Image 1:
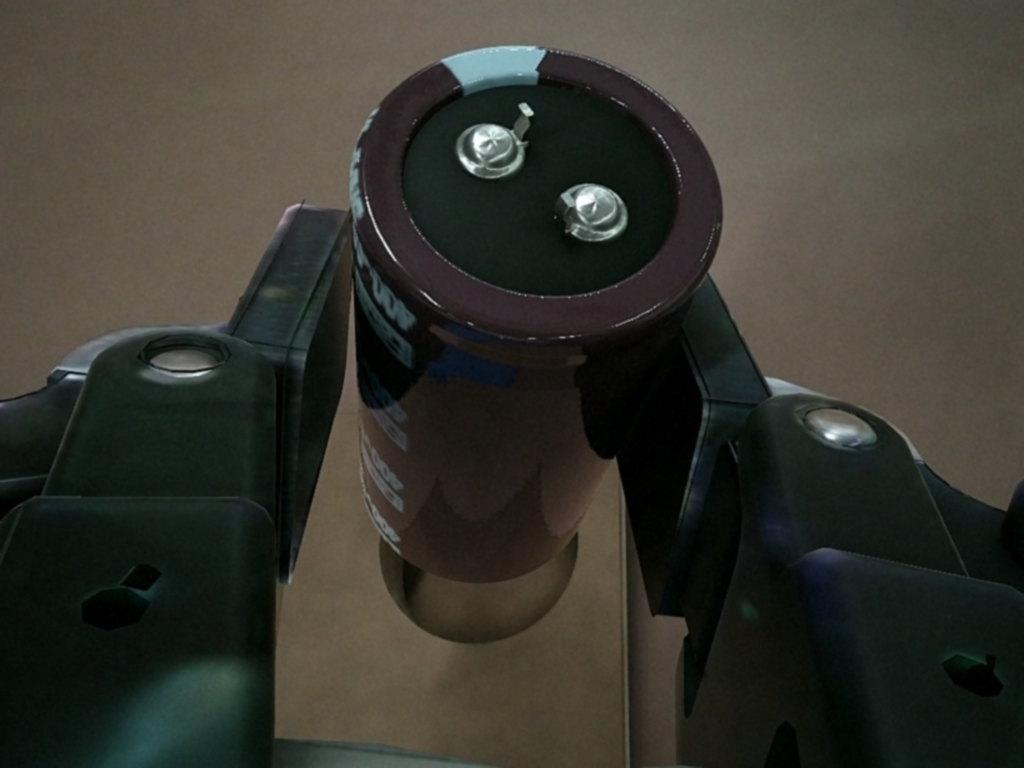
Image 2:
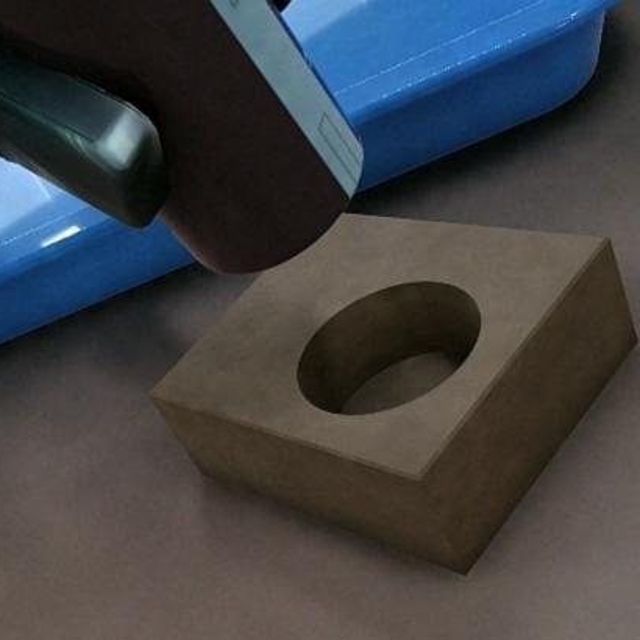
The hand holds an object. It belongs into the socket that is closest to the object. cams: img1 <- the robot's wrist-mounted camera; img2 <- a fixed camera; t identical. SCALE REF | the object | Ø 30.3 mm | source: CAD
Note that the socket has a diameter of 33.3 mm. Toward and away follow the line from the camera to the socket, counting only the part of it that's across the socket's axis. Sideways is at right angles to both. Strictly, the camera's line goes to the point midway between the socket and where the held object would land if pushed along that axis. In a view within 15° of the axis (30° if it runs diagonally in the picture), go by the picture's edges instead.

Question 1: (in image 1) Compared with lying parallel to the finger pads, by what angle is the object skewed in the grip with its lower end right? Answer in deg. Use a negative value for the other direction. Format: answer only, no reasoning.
0.2

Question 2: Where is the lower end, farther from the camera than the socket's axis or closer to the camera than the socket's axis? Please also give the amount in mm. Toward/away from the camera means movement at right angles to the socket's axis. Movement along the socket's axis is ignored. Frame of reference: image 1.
Closer, 4.0 mm
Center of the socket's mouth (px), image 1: (477, 541)
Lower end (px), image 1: (476, 474)
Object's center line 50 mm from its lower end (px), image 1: (525, 252)
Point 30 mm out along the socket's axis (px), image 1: (442, 480)
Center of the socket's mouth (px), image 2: (386, 345)
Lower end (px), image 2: (275, 195)
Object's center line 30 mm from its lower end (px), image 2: (160, 49)
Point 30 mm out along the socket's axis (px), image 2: (319, 203)
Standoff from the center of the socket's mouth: 35.9 mm
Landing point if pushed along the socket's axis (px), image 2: (360, 366)
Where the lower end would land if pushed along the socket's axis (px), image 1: (512, 549)
